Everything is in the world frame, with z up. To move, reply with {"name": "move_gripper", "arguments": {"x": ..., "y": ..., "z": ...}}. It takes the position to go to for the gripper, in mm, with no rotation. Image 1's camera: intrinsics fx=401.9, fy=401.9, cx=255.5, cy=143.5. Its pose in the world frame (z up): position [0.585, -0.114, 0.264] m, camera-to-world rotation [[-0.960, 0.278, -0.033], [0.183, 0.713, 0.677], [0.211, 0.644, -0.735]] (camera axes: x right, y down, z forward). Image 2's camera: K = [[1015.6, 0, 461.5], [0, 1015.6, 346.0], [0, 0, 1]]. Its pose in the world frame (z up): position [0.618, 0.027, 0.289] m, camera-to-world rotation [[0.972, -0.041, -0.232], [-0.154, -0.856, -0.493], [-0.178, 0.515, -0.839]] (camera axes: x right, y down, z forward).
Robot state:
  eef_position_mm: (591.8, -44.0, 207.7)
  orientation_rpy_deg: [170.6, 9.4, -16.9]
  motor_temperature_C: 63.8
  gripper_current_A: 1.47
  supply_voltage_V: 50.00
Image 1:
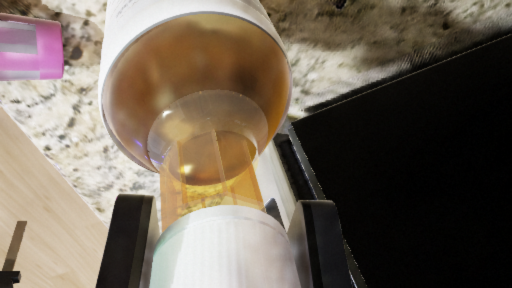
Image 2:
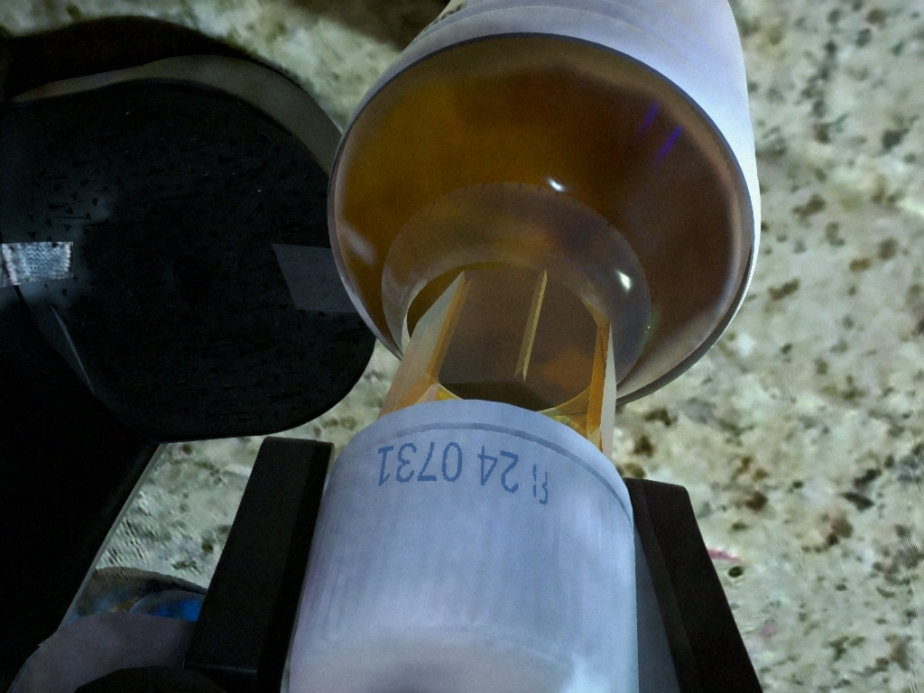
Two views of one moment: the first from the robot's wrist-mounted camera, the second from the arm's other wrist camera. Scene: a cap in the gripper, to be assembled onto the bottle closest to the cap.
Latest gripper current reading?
1.47 A
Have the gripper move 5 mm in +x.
{"name": "move_gripper", "arguments": {"x": 596.8, "y": -44.0, "z": 207.7}}
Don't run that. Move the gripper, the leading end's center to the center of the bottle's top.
{"name": "move_gripper", "arguments": {"x": 591.8, "y": -43.9, "z": 200.3}}
